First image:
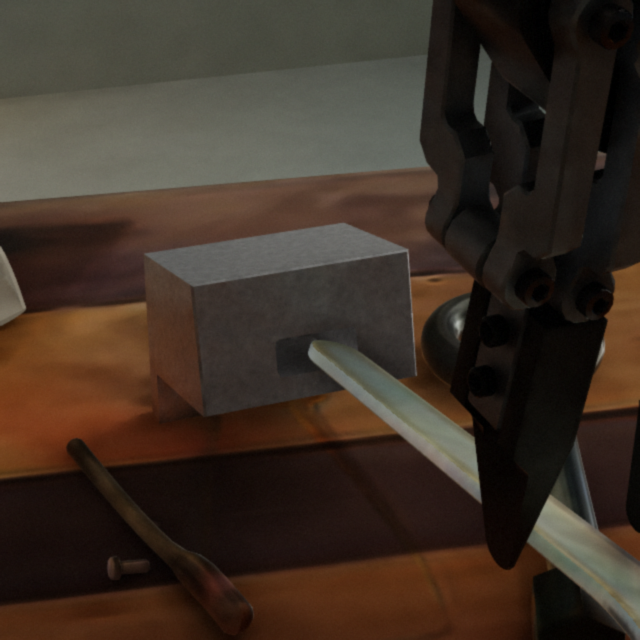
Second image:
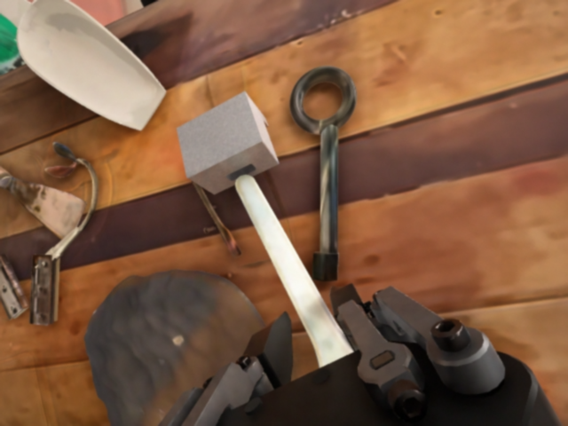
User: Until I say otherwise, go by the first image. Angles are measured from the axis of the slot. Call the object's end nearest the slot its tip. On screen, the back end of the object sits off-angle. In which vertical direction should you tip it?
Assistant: Up
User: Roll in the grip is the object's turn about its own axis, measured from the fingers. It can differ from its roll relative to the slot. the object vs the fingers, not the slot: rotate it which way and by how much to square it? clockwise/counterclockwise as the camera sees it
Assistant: counterclockwise, 16°
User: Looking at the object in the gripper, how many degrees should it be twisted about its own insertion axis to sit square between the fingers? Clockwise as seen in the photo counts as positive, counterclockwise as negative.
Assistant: -16°
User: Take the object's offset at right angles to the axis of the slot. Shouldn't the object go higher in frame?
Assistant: No
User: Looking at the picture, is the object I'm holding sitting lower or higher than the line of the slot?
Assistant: higher
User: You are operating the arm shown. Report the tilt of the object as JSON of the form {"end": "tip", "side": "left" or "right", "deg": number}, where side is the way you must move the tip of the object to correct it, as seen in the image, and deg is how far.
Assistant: {"end": "tip", "side": "right", "deg": 9}
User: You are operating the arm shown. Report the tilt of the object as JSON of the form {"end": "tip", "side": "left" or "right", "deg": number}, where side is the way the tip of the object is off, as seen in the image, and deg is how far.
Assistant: {"end": "tip", "side": "left", "deg": 9}
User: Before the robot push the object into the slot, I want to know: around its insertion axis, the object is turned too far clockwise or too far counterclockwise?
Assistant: Too far clockwise
